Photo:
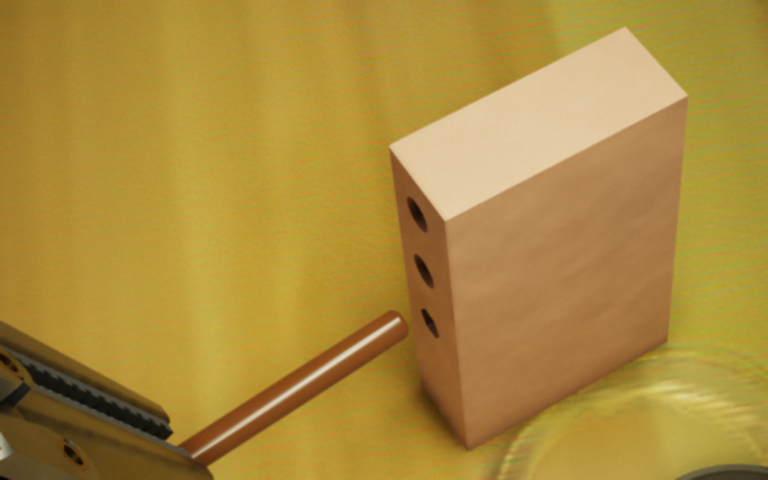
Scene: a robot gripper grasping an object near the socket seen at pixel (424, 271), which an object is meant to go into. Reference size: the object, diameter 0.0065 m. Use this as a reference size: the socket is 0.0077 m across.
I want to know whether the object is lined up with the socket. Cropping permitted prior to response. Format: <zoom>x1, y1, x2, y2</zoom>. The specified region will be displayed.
<zoom>240, 170, 490, 420</zoom>
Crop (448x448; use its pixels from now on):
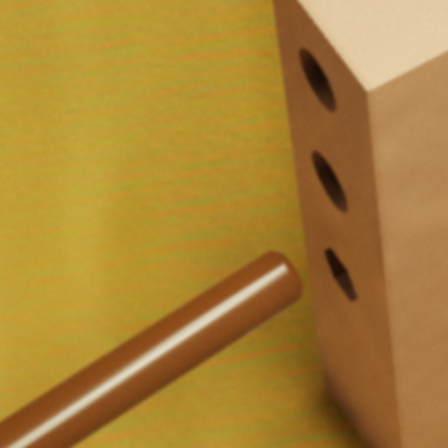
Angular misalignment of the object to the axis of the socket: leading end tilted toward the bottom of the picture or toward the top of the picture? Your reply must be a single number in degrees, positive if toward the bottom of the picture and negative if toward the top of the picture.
-5
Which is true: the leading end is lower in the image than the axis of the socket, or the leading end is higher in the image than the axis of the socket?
Lower
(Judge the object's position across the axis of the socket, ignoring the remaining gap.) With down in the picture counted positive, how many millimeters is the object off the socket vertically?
7 mm
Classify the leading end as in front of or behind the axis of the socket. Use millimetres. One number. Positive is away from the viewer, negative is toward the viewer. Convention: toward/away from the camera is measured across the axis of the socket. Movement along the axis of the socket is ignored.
1
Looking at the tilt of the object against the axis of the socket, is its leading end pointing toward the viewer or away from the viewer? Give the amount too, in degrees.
Away, 4°
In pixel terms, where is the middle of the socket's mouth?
(329, 181)
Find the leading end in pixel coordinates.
(289, 271)
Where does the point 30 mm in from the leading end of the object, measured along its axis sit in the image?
(61, 418)
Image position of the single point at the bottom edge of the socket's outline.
(346, 213)
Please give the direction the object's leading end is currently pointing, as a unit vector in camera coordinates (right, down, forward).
[0.81, -0.51, 0.29]
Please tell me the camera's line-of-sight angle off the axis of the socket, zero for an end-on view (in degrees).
76°
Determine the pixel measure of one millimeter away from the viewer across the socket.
2.2
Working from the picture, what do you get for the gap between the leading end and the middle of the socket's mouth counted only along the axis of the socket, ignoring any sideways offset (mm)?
8 mm
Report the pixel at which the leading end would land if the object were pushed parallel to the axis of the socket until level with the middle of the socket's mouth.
(355, 236)
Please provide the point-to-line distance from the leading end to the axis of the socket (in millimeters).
7 mm
